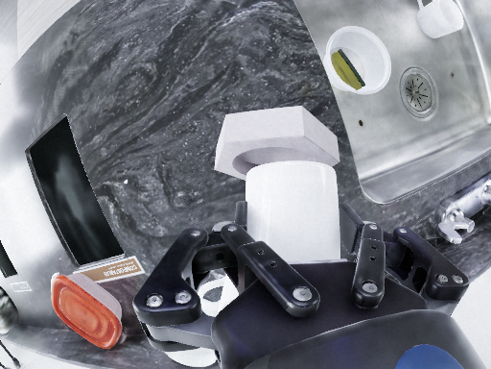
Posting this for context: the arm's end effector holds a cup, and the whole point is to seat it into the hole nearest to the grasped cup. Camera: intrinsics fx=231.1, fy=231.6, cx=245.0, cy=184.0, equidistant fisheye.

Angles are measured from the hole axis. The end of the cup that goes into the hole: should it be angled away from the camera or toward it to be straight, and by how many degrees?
Away from the camera, 6°
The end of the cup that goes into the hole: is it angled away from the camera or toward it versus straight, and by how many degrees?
Toward the camera, 6°
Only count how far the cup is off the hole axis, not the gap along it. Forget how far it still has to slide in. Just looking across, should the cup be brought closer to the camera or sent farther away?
farther away
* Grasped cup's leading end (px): (290, 172)
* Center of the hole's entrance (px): (274, 166)
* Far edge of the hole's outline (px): (275, 179)
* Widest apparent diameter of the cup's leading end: 87 px
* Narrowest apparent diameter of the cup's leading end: 22 px
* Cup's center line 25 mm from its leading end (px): (291, 206)
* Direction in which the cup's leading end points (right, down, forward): [0.01, -0.98, 0.19]
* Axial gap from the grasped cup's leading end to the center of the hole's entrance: 10.7 mm
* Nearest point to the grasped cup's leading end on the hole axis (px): (274, 178)
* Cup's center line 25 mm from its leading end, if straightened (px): (291, 205)
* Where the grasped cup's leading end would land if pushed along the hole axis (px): (290, 159)
